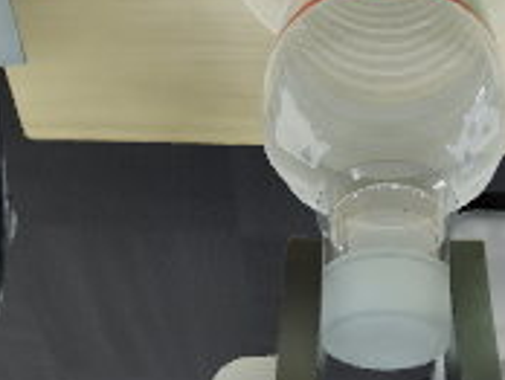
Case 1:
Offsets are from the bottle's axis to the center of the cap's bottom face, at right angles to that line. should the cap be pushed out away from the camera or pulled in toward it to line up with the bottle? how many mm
pulled in toward the camera, 3 mm
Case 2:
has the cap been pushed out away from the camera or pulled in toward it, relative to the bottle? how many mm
pushed out away from the camera, 3 mm
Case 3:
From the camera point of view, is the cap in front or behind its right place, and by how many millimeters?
Behind, 3 mm
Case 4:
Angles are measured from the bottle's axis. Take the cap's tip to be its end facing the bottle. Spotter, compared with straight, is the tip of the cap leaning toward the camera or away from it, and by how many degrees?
Toward the camera, 7°
